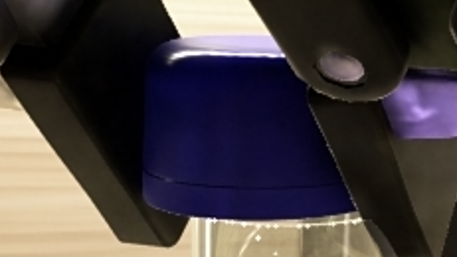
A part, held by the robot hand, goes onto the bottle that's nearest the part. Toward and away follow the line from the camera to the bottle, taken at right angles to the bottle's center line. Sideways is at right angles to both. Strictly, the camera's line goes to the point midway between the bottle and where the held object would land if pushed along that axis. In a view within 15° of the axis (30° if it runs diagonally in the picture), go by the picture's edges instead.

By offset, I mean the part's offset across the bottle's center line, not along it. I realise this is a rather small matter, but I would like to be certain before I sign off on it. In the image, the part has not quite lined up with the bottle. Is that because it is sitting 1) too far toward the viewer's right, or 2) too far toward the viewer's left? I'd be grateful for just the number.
2
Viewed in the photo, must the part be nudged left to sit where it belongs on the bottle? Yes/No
No
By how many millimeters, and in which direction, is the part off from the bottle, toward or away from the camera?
2.2 mm away from the camera
